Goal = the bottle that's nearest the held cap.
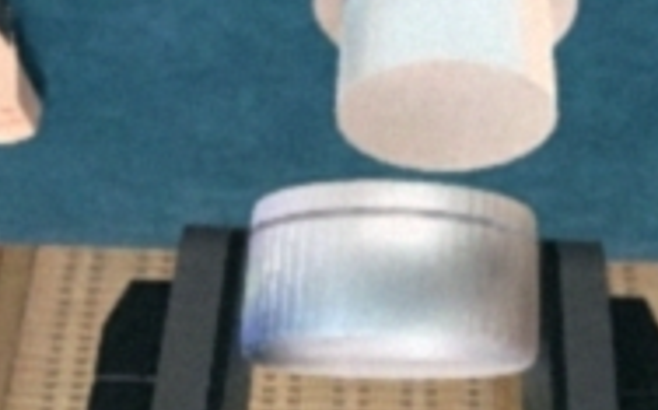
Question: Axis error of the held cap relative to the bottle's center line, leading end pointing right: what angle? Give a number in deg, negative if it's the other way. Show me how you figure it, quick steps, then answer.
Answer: Leading end at (396, 215)
10 mm back along its center line: (392, 302)
If it were straight, that would be at (394, 297)
The difference has a component of 2.6 px left
At about 9.0 px/mm, that's 2.6 / 9.0 = 0.3 mm
Its back end leans asin(0.3 / 10) = 2° that way, so its leading end points right
=> 2

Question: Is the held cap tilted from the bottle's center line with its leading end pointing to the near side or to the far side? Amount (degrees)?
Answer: near side, 13 degrees

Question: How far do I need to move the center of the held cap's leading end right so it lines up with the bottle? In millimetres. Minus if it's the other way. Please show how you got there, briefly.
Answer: Leading end at (396, 215), bottle at (447, 121)
Gap along the axis ≈ 8.6 mm
Pushed straight on, it lands at (397, 149)
Its miss has a component of 49.4 px left
Scale that way ≈ 8.56 px/mm
Offset = 49.4 / 8.56 = 5.8 mm
=> 5.8

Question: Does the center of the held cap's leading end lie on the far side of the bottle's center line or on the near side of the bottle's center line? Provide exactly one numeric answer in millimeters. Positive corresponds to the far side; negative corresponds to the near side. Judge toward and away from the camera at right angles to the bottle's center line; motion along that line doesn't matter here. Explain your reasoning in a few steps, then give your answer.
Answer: Leading end at (396, 215), bottle at (447, 121)
Gap along the axis ≈ 8.6 mm
Pushed straight on, it lands at (397, 149)
Its miss has a component of 28.5 px to the far side
Scale that way ≈ 4.25 px/mm
Offset = 28.5 / 4.25 = 6.7 mm
=> 6.7

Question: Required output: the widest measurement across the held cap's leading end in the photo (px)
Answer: 283 px

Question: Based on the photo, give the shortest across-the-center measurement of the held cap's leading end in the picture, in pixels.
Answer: 64 px

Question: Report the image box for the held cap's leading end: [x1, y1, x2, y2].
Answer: [253, 179, 536, 243]

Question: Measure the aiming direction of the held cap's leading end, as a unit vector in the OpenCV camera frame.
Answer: [0.01, -0.95, 0.32]

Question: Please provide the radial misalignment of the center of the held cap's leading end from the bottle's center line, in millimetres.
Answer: 8.9 mm
